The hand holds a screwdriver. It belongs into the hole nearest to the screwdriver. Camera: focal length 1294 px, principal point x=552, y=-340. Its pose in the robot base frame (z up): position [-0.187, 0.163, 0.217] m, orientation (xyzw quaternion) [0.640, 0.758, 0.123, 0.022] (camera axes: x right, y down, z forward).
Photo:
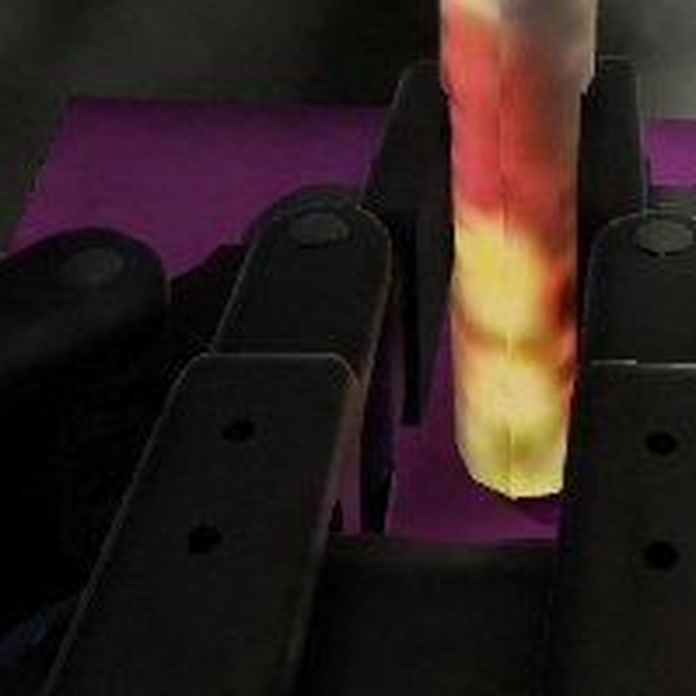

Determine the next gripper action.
Swing the screwdriver's tail end 8° right and 3° to the far side, pivoting on its leading end. Shift the screwdriver 4.1 mm right. Then slide it straight in.

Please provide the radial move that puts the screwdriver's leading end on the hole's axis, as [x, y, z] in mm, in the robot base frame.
[-0.3, 4.0, 0.8]

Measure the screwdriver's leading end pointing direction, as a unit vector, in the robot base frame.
[0.98, 0.21, -0.01]

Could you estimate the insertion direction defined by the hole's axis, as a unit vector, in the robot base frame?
[1.00, 0.06, 0.00]

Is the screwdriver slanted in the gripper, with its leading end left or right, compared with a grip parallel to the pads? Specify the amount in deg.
Right, 1°

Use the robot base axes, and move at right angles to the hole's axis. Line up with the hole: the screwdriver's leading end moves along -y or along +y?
+y
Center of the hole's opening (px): x=557, y=458
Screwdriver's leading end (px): x=528, y=437
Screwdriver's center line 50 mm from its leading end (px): x=515, y=83
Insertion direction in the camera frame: [-0.12, 0.97, 0.20]
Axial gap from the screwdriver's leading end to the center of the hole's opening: 2.3 mm
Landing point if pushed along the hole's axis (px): x=526, y=453
